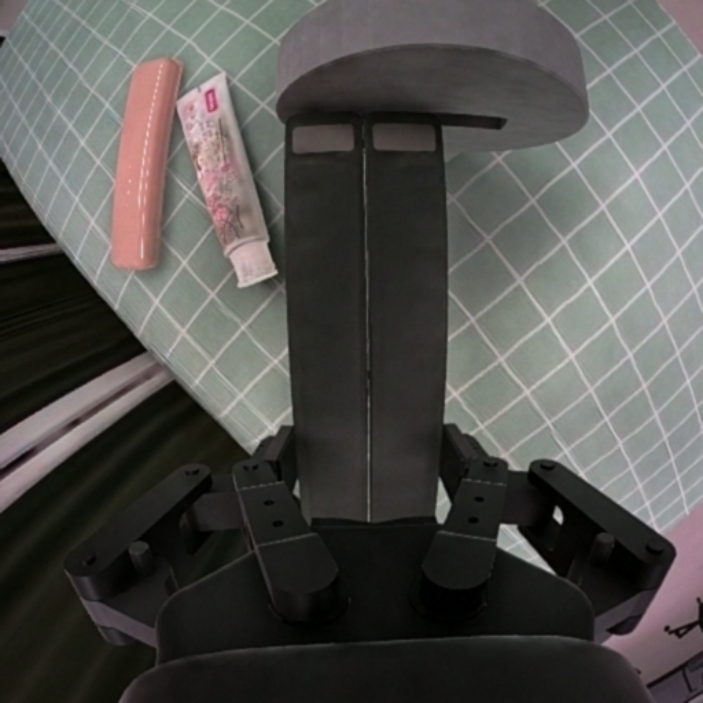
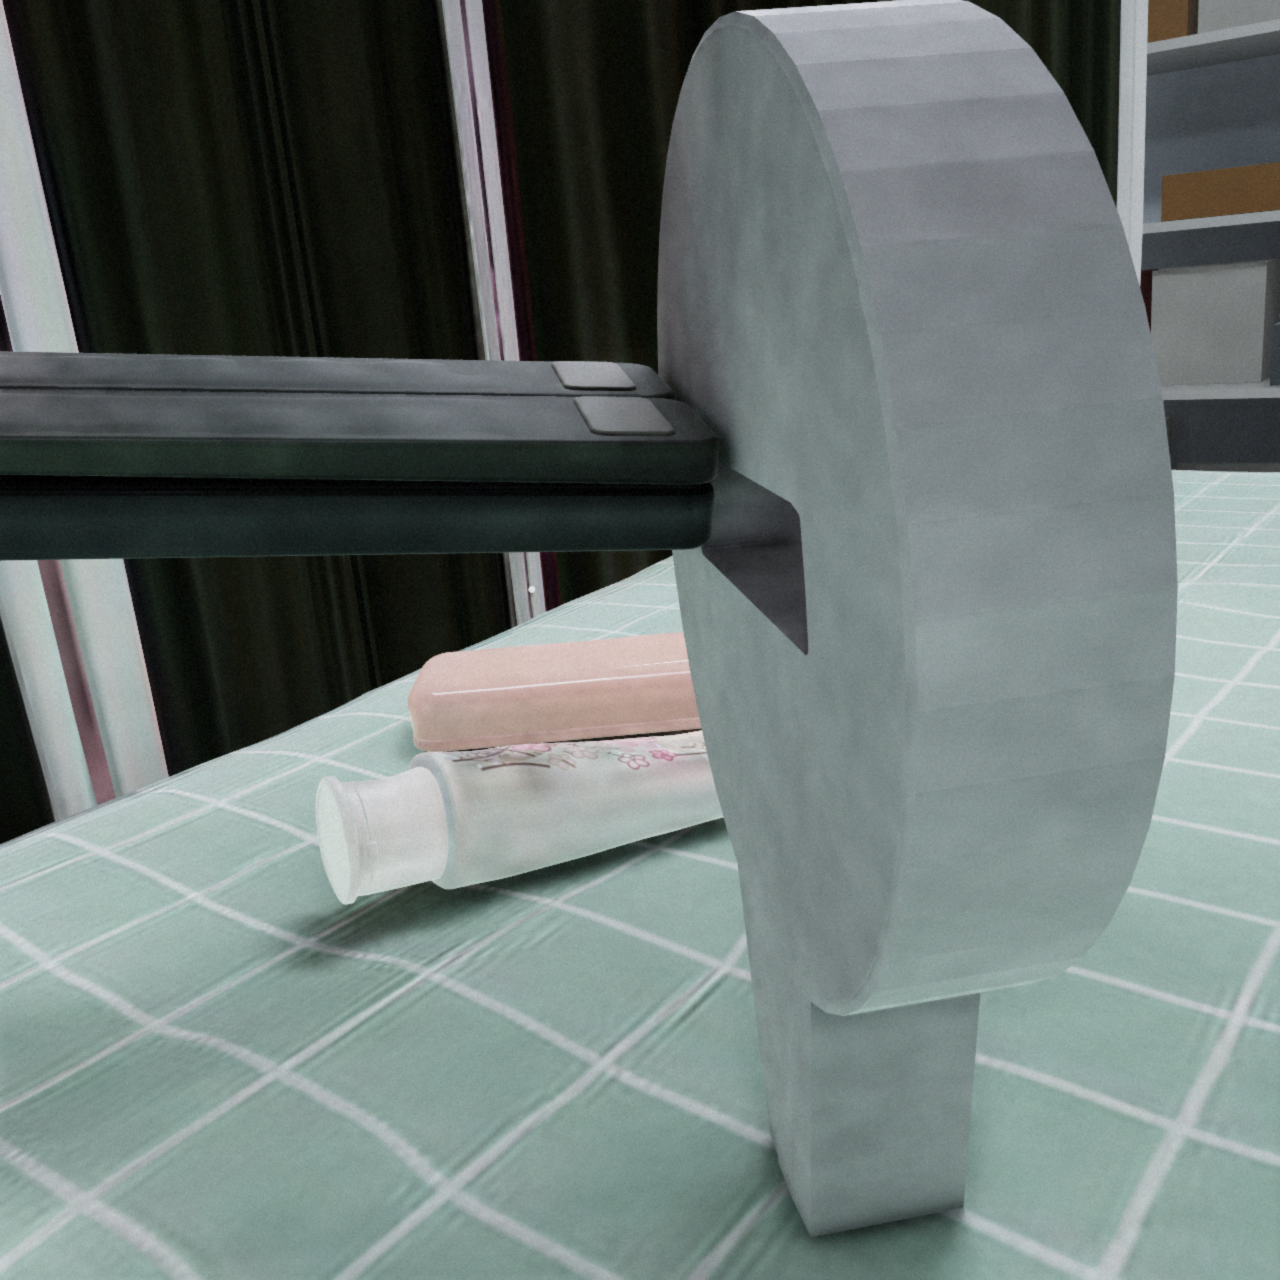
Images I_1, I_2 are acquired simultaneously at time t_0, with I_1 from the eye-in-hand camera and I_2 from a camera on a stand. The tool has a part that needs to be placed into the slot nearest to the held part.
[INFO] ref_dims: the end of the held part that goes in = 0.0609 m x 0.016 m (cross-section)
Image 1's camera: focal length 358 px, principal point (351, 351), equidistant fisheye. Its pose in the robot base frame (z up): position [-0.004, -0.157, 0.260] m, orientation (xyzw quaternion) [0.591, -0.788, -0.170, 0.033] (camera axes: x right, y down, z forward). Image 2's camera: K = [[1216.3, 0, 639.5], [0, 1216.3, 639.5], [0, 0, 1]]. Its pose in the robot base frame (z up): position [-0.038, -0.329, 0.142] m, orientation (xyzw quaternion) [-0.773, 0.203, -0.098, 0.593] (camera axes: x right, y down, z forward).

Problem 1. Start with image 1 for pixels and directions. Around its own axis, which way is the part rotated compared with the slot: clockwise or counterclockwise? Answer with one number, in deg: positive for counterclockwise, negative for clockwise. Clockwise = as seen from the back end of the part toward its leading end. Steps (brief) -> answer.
Across its leading end, its midline runs from (291, 121) to (434, 120)
Matched to the slot, that would run from (293, 125) to (435, 116)
So it's rolled about 8° clockwise
Answer: -8
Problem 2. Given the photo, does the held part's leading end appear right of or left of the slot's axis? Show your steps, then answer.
Leading end at (363, 118), slot at (433, 119)
Gap along the axis ≈ 2.6 mm
Pushed straight in, it lands at (362, 112)
Its miss has a component of 70.2 px left
Scale that way ≈ 2.45 px/mm
Offset = 70.2 / 2.45 = 28.7 mm
Answer: left
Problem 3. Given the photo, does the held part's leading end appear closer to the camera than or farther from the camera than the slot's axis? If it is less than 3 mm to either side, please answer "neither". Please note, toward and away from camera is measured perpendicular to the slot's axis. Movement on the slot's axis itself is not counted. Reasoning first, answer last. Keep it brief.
Image 1: leading end at (363, 118), slot at (433, 119)
Image 2: leading end at (679, 444), slot at (741, 535)
Let g be the gap along the axis, d the offset away from image 1's camera, and s the offset to the right in image 1
s ≈ -28.6 mm
In image 1 it looks -1.4 mm out along the axis: 0.94 g + 0.33 d + 0.03 s = -1.4
In image 2 it looks -15.3 mm across the axis (down is positive): 0.98 d + 0.22 s = -15.3
Solving: g = 2.7 mm, d = -9.2 mm
Answer: closer
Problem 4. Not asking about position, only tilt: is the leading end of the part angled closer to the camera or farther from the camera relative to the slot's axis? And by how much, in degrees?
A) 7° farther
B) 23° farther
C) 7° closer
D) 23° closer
A
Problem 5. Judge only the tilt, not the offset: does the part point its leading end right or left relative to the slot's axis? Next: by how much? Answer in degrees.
1° left
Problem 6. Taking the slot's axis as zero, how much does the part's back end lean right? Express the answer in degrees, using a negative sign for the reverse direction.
1
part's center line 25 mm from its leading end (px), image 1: (364, 174)
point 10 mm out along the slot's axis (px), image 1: (434, 140)
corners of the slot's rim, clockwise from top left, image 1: (356, 113), (510, 118), (500, 130), (361, 125)
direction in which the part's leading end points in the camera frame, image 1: [-0.02, -0.98, -0.19]
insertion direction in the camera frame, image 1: [-0.01, -0.95, -0.31]
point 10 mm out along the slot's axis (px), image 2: (670, 543)
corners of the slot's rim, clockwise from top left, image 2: (693, 446), (800, 508), (808, 658), (701, 553)
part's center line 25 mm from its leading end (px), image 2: (521, 443)
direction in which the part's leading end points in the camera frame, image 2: [0.98, -0.02, 0.17]
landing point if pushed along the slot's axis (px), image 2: (696, 442)
